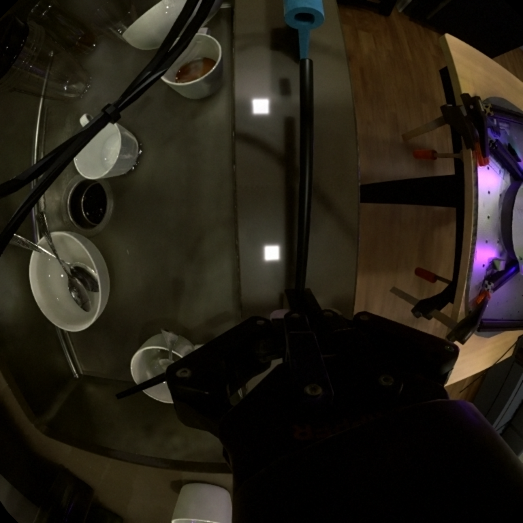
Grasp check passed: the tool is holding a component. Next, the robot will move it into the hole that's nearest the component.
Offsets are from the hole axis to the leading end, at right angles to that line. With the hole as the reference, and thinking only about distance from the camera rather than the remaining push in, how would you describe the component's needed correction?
Closer to the camera
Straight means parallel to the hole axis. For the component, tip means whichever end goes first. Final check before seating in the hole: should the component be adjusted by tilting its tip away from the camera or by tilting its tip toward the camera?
It should be adjusted by tilting its tip 8° away from the camera.
